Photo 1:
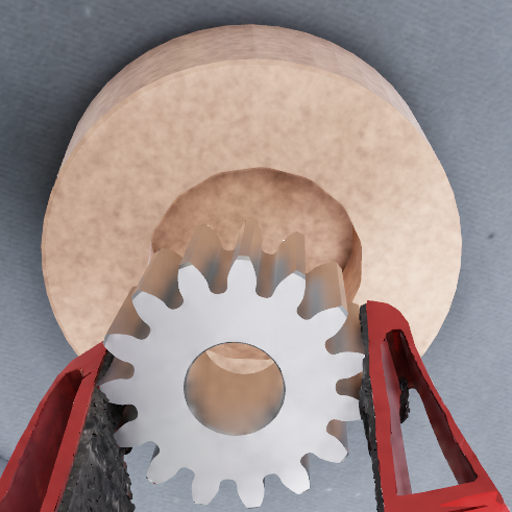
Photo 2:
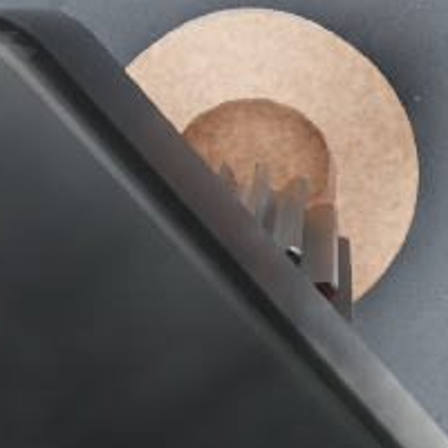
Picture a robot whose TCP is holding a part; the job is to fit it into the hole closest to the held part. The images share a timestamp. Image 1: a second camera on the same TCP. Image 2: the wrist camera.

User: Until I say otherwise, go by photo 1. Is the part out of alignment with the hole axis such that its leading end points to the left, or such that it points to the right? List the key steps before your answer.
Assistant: Leading end at (243,334)
20 mm back along its center line: (236,376)
If it were straight, that would be at (246,397)
The difference has a component of 8.5 px to the left
At about 6.27 px/mm, that's 8.5 / 6.27 = 1.4 mm
Its tail end leans asin(1.4 / 20) = 4° that way, so its leading end points to the right
=> right
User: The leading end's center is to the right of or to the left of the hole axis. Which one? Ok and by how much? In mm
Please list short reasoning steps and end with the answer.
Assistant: Leading end at (243,334), hole at (256,269)
Gap along the axis ≈ 31.0 mm
Pushed straight in, it lands at (239,257)
Its miss has a component of 15.7 px to the left
Scale that way ≈ 4.86 px/mm
Offset = 15.7 / 4.86 = 3.2 mm
=> left, 3.2 mm
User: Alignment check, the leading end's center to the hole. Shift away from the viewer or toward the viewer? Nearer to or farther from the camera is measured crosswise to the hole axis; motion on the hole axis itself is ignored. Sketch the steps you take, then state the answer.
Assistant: Photo 1: leading end at (243,334), hole at (256,269)
Photo 2: leading end at (248,250), hole at (251,182)
Let g be the gap along the axis, d the offset away from photo 1's camera, and s the offset to the right in photo 1
s ≈ -3.2 mm
In photo 1 it looks 11.4 mm out along the axis: 0.45 g + 0.89 d + 0.02 s = 11.4
In photo 2 it looks 14.0 mm out along the axis: 0.33 g - 0.43 d - 0.84 s = 14.0
Solving: g = 30.8 mm, d = -2.7 mm
=> away
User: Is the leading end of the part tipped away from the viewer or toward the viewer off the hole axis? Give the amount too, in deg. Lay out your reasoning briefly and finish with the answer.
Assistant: If it were straight, the part would be seen about 31° from end-on
It's seen about 20° from end-on
Its tail end leans 31 - 20 = 11° toward the viewer, so its leading end points away from the viewer
=> away, 11°
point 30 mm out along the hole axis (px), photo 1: (262,343)
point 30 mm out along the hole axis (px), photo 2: (252,229)
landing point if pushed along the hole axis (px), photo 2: (247,198)
